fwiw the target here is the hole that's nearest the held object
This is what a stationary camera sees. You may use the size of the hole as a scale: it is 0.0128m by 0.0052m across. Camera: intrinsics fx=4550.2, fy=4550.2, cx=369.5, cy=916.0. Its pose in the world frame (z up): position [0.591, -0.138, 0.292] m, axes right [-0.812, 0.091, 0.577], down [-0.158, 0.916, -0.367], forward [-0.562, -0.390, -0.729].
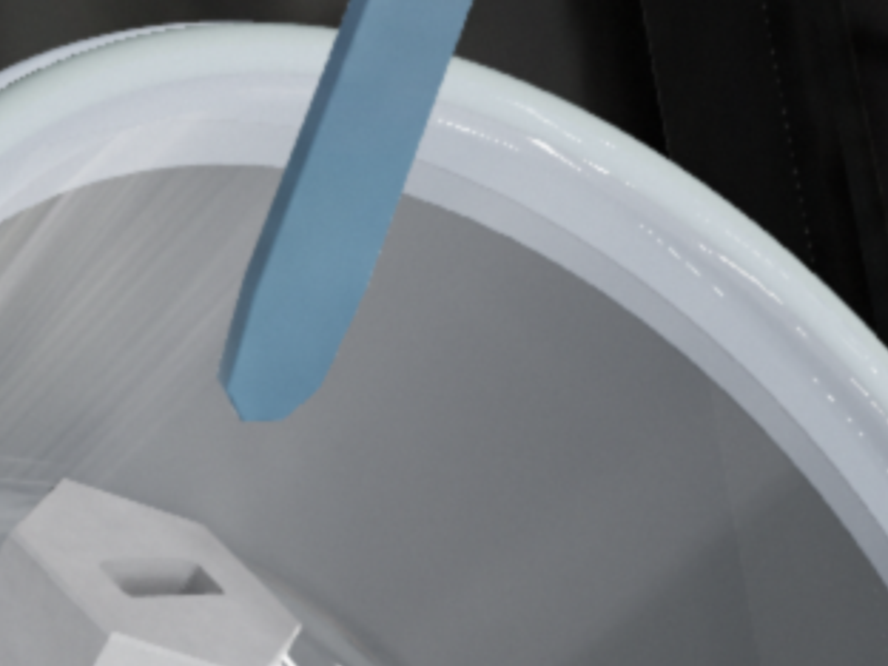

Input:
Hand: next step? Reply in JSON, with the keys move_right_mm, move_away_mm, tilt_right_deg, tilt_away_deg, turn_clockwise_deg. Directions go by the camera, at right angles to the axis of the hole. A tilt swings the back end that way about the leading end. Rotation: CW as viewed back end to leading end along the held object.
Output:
{"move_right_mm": -0.4, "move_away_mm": 0.0, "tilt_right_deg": 9, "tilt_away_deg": 7, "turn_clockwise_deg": -14}
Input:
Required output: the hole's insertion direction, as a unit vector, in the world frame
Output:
[0.00, 0.47, -0.88]
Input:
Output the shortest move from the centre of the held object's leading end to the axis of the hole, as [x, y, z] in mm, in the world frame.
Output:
[0.3, -0.2, -0.1]
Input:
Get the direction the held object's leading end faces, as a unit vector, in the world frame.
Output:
[-0.19, 0.45, -0.87]
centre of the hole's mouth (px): (159, 576)
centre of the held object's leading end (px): (255, 414)
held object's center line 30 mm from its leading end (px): (364, 103)
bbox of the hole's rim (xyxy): [100, 557, 221, 597]
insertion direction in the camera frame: [-0.47, 0.76, 0.46]
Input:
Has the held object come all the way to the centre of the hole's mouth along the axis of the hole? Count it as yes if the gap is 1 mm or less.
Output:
no
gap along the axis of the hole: 17 mm
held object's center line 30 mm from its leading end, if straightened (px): (425, 113)
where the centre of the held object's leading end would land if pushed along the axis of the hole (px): (163, 578)
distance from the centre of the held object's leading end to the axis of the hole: 0 mm
